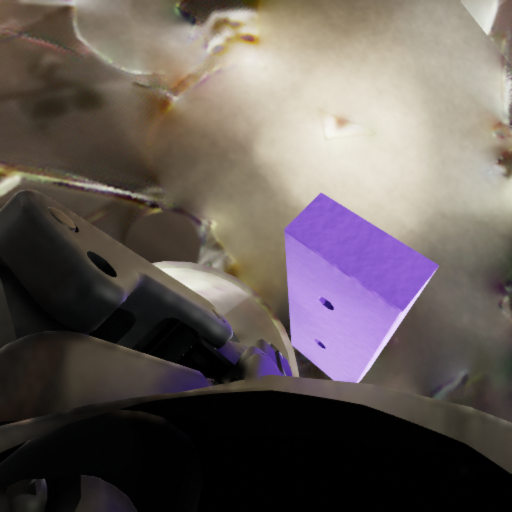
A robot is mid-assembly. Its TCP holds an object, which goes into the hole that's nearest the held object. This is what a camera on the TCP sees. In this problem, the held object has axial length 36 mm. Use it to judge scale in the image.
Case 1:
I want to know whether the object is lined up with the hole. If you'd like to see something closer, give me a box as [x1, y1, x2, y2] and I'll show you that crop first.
[260, 270, 360, 370]
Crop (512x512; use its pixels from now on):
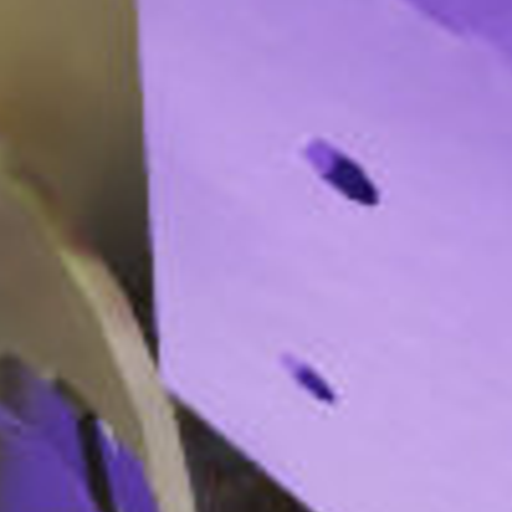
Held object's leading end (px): [77, 394]
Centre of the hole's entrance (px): [339, 171]
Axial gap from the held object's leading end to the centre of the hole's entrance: 26.5 mm
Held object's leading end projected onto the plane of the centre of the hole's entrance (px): [298, 145]
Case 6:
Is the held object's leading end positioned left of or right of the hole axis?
Left
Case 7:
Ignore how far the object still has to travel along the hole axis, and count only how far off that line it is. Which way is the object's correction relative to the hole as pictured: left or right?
Right
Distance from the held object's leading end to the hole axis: 4.1 mm
